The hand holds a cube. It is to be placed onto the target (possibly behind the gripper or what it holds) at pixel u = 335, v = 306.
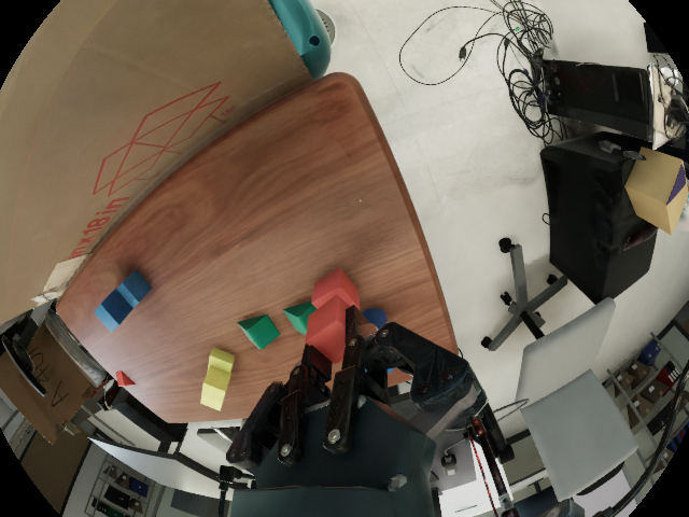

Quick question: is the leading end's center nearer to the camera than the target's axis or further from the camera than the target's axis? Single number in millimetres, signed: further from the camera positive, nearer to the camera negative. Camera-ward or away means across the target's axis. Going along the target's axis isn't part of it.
-8

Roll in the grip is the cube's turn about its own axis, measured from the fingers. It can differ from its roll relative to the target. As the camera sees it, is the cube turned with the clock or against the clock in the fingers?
against

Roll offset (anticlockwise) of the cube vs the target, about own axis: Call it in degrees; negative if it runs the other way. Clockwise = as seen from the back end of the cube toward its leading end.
6

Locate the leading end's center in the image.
[335, 317]

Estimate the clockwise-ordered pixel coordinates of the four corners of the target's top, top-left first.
[310, 303], [340, 285], [360, 310], [332, 325]

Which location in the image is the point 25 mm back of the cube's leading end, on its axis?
[336, 339]

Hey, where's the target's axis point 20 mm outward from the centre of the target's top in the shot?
[335, 322]

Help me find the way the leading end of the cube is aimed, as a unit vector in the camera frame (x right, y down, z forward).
[-0.05, -0.42, 0.91]

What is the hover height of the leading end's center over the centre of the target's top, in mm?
22 mm

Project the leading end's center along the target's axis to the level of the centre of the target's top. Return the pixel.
[336, 299]

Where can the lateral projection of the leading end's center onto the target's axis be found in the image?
[335, 324]
